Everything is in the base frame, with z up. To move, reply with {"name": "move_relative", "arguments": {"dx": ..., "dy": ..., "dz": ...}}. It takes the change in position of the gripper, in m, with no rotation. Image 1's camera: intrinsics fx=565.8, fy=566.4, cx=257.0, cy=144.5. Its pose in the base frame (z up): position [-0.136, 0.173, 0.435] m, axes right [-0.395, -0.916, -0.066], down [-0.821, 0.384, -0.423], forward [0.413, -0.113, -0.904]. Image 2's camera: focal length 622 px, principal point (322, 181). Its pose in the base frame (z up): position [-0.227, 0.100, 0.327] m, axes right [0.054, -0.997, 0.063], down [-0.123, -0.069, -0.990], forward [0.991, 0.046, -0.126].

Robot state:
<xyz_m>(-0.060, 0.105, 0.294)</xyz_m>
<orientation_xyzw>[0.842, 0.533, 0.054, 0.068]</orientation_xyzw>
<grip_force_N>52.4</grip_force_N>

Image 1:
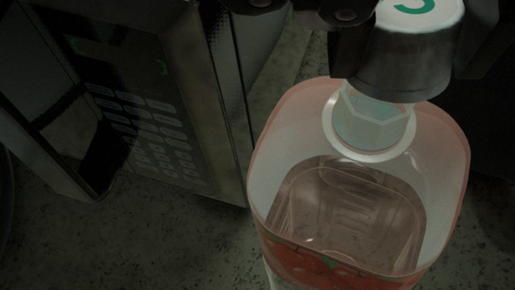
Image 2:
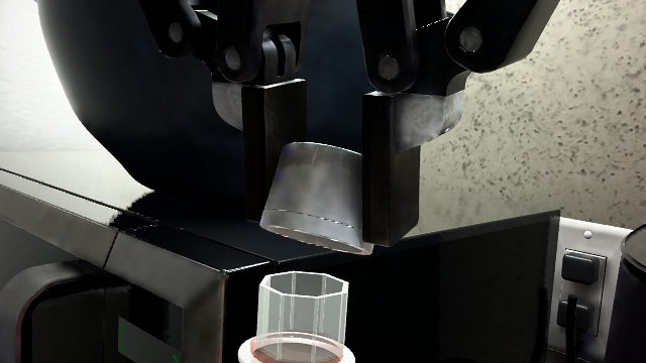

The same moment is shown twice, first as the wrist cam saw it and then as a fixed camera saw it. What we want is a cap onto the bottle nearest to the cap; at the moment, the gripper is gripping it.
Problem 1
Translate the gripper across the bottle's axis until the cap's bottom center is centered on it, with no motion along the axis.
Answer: {"name": "move_relative", "arguments": {"dx": 0.002, "dy": 0.002, "dz": 0.000}}

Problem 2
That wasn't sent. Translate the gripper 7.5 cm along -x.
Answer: {"name": "move_relative", "arguments": {"dx": -0.075, "dy": 0.000, "dz": 0.000}}
